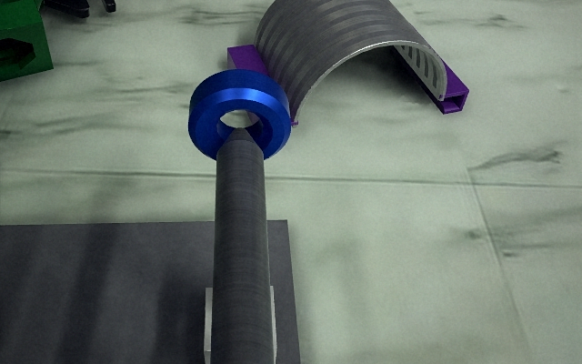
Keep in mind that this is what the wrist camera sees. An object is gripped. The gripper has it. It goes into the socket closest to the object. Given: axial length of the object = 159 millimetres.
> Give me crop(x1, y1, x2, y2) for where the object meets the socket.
crop(150, 70, 300, 220)
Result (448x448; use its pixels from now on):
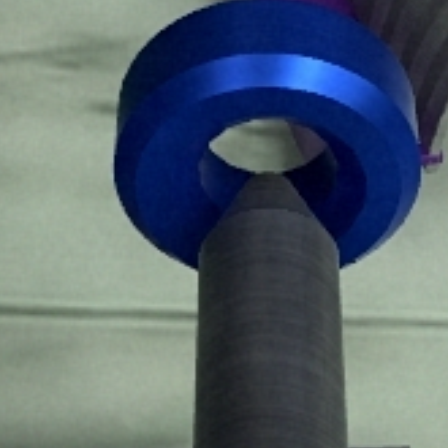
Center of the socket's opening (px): (269, 191)
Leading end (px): (268, 187)
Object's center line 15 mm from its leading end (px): (269, 307)
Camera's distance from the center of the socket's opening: 14.7 cm
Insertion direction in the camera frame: [-0.08, -0.74, 0.67]
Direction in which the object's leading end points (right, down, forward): [-0.07, -0.73, 0.68]
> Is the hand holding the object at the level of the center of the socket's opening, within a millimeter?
Yes
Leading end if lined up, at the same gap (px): (269, 192)
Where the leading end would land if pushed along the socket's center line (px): (268, 185)
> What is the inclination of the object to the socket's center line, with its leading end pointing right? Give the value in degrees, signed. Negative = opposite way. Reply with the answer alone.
0
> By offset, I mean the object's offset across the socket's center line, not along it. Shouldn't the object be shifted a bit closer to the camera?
No
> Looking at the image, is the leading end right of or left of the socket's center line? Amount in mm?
0.1 mm left
